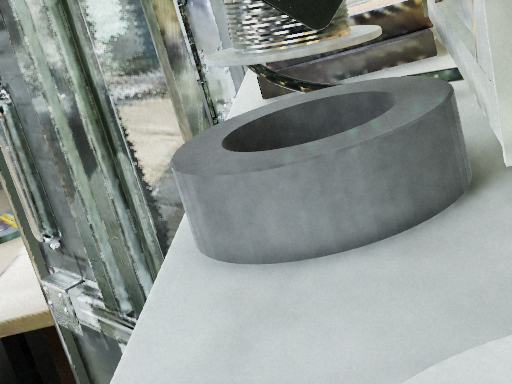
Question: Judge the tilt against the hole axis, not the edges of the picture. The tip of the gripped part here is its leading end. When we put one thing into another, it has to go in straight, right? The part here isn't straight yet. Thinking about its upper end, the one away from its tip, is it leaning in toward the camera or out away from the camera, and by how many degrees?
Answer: Out away from the camera, 2 degrees.

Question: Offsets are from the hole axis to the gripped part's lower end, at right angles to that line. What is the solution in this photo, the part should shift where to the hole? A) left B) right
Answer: A

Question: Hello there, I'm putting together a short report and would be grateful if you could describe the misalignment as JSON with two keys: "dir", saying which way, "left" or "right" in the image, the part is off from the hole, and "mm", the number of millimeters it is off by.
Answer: {"dir": "right", "mm": 1.1}

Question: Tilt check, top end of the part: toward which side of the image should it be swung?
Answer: Left

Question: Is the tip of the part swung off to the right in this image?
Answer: No.

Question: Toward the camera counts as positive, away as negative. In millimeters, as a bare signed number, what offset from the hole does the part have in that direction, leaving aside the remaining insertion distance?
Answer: -5.6

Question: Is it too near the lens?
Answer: No
